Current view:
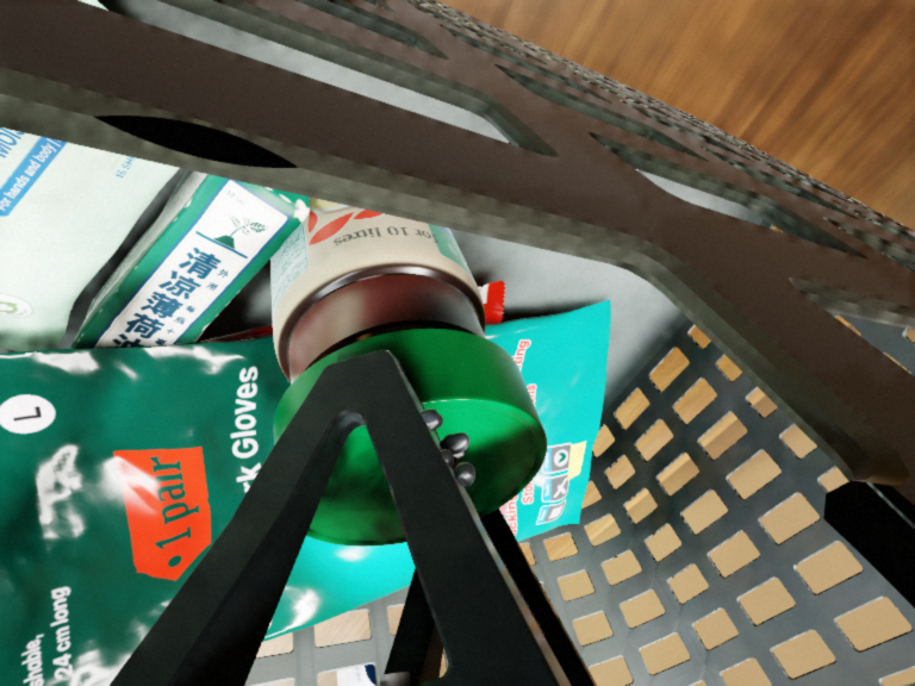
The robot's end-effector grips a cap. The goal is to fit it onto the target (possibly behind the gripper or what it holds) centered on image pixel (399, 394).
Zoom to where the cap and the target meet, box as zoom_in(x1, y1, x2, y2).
zoom_in(220, 140, 590, 510)
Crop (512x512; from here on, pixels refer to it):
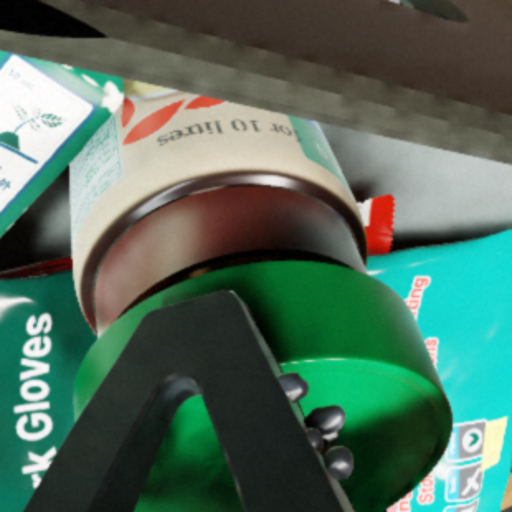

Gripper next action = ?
Move the cap 3.5 mm away from the camera. Then guide it straight on.

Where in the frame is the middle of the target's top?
[248, 352]

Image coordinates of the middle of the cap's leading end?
[255, 383]

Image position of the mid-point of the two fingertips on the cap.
[280, 405]

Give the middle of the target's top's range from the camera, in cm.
15.1 cm

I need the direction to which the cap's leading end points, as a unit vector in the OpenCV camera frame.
[-0.25, -0.71, 0.66]

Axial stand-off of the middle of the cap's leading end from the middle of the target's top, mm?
10.6 mm

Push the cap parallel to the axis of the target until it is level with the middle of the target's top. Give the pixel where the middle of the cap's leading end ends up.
[245, 342]
